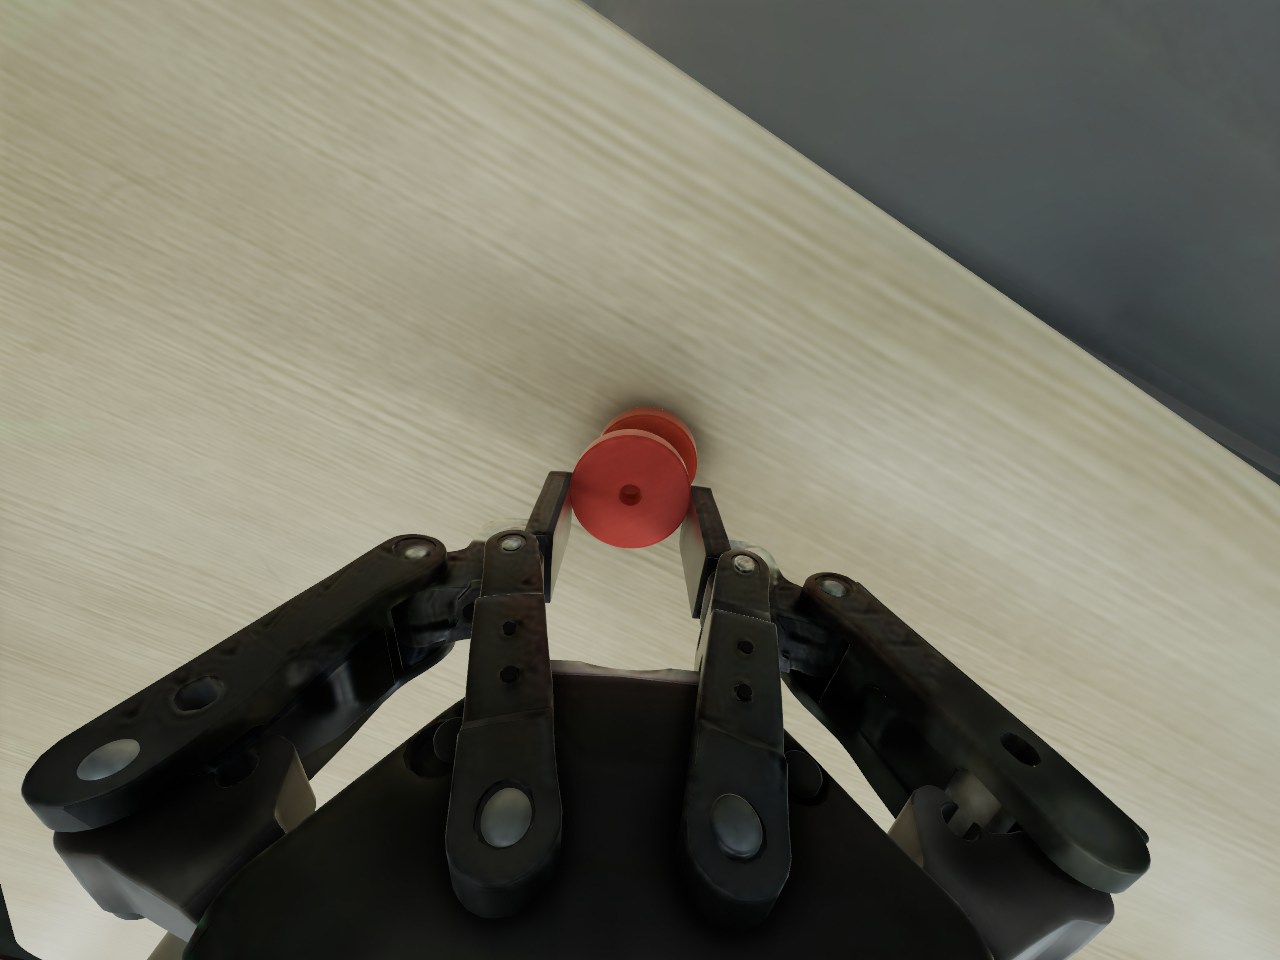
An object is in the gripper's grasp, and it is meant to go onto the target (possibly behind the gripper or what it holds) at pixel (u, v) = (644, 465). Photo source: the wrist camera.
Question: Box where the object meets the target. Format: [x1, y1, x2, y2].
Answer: [560, 380, 760, 580]
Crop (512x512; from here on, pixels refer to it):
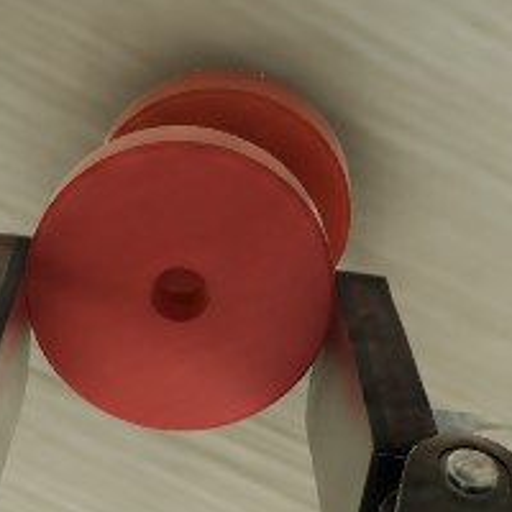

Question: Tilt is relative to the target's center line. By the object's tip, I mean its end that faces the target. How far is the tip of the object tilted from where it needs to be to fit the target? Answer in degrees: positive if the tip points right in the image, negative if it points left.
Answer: -3°

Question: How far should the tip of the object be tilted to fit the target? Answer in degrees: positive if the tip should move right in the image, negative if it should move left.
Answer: +3°

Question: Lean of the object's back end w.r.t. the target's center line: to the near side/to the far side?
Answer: near side

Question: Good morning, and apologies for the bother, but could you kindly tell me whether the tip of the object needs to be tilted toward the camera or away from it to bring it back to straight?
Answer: Toward

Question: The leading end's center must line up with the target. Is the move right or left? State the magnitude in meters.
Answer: 0.004 m right

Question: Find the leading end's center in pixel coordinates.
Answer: (181, 267)

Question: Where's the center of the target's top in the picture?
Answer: (217, 217)

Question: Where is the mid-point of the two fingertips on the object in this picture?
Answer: (175, 316)

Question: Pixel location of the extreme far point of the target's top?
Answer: (198, 331)

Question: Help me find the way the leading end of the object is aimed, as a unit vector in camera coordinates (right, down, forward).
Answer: [0.00, -0.31, 0.95]

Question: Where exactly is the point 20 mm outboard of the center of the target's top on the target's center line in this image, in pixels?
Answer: (207, 287)

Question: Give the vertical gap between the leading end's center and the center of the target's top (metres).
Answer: 0.016

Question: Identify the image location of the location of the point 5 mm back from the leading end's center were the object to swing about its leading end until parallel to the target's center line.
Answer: (178, 286)

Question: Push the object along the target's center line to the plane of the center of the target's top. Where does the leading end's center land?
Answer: (191, 213)

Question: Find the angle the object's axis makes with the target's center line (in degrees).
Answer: 9
